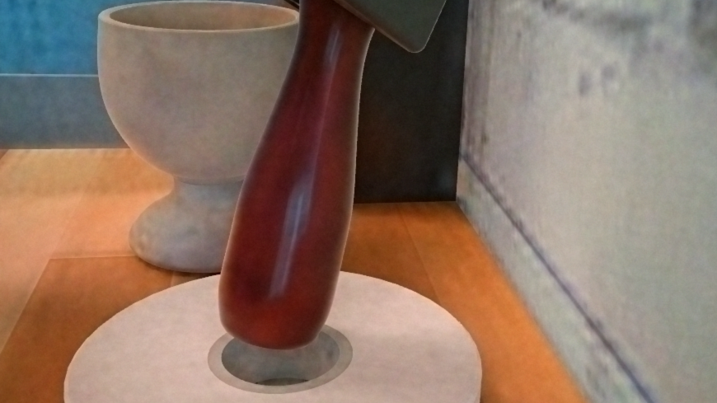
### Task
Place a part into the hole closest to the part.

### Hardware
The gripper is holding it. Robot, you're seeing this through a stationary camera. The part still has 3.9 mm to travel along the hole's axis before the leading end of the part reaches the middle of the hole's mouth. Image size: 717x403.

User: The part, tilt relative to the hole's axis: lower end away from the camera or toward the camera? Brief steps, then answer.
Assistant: If it were straight, the part would be seen about 60° from end-on
It's seen about 70° from end-on
Its back end leans 70 - 60 = 10° away from the camera, so its lower end points toward the camera
Answer: Toward
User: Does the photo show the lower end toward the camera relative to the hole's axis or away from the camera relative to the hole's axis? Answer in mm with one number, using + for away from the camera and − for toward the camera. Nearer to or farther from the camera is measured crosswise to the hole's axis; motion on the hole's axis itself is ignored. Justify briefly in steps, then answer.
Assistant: Lower end at (267, 331), hole at (281, 353)
Gap along the axis ≈ 3.9 mm
Pushed straight in, it lands at (268, 352)
Its miss has a component of 1.3 px away from the camera
Scale that way ≈ 3.16 px/mm
Offset = 1.3 / 3.16 = 0.4 mm
Answer: 0.4
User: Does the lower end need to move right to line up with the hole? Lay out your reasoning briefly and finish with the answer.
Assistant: Lower end at (267, 331), hole at (281, 353)
Gap along the axis ≈ 3.9 mm
Pushed straight in, it lands at (268, 352)
Its miss has a component of 13.0 px left
Scale that way ≈ 6.14 px/mm
Offset = 13.0 / 6.14 = 2.1 mm
Answer: Yes
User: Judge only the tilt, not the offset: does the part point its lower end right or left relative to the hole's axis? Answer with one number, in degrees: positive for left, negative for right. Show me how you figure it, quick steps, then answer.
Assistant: Lower end at (267, 331)
50 mm back along its center line: (335, 30)
If it were straight, that would be at (261, 25)
The difference has a component of 75.3 px right
At about 6.77 px/mm, that's 75.3 / 6.77 = 11.1 mm
Its back end leans asin(11.1 / 50) = 13° that way, so its lower end points left
Answer: 13
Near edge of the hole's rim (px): (282, 385)
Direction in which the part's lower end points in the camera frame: [-0.24, 0.96, 0.15]
